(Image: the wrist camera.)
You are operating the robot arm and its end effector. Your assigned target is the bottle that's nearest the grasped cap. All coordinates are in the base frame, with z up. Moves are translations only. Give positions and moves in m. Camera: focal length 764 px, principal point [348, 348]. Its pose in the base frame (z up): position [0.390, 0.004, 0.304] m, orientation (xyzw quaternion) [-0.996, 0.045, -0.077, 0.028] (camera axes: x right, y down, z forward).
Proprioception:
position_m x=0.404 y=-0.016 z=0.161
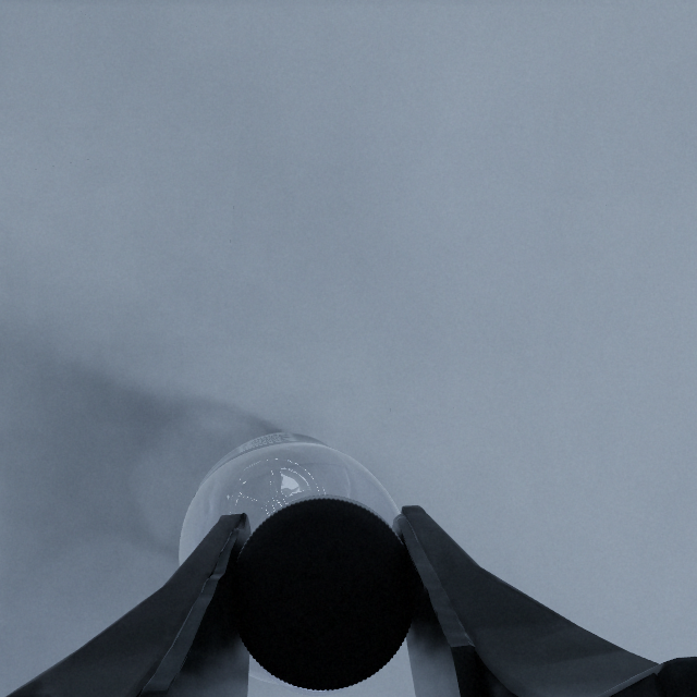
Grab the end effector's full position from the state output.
x=0.404 y=-0.016 z=0.161

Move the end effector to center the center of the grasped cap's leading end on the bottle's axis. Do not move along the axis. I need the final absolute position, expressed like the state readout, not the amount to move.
x=0.403 y=-0.025 z=0.161

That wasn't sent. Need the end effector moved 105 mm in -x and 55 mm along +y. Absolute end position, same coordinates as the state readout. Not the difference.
x=0.299 y=0.039 z=0.161
